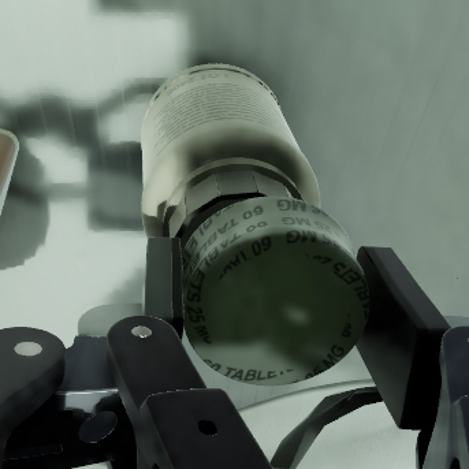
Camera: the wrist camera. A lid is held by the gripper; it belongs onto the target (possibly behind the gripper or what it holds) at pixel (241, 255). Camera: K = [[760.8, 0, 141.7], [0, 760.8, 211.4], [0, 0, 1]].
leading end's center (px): [266, 275]
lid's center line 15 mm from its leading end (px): [276, 314]
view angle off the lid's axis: 33°
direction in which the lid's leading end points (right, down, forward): [0.00, -0.46, 0.89]
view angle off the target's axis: 31°
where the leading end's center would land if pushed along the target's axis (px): [259, 252]
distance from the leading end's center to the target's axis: 4.3 mm
